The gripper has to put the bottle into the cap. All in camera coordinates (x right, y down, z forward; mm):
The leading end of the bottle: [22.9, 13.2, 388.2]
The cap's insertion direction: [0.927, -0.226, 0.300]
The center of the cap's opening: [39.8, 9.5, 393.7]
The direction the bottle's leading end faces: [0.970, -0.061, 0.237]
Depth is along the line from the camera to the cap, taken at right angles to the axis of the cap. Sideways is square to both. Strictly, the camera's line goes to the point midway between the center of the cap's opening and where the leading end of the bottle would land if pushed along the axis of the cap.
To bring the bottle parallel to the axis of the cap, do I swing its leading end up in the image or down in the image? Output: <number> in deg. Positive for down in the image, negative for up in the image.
-10

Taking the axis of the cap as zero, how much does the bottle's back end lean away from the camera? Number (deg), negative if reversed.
3

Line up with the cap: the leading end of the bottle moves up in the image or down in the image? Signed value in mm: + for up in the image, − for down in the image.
0
